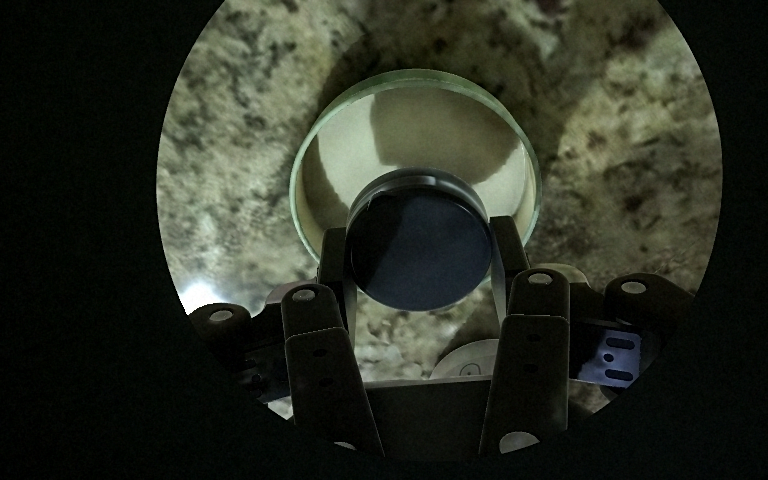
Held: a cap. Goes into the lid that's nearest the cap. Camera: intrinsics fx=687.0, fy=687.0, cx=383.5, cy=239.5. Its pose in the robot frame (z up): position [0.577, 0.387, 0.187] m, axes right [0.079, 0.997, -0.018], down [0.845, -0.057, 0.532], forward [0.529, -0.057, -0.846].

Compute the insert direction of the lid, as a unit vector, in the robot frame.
[0.00, 0.00, -1.00]
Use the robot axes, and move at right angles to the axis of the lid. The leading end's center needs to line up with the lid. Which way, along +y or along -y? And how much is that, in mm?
0.2 mm -y
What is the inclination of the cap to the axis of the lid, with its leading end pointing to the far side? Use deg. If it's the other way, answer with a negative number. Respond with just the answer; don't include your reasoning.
-1.2
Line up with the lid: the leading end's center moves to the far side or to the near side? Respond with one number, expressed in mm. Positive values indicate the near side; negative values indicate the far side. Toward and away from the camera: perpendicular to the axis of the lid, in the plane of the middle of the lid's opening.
3.8
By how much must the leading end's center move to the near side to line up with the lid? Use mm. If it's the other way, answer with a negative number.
3.8
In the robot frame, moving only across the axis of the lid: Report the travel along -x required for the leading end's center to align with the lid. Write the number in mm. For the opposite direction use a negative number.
3.8
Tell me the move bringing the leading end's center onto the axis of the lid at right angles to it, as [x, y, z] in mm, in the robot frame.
[-3.8, -0.2, 0.0]
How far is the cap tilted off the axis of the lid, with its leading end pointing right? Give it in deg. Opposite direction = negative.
-0.3
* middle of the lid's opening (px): (414, 202)
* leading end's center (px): (416, 228)
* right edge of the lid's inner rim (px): (536, 197)
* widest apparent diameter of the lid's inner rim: 242 px
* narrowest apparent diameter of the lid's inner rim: 210 px
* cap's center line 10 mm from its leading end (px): (418, 248)
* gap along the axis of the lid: 8.4 mm
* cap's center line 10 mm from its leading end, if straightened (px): (417, 247)
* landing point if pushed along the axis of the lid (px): (416, 213)
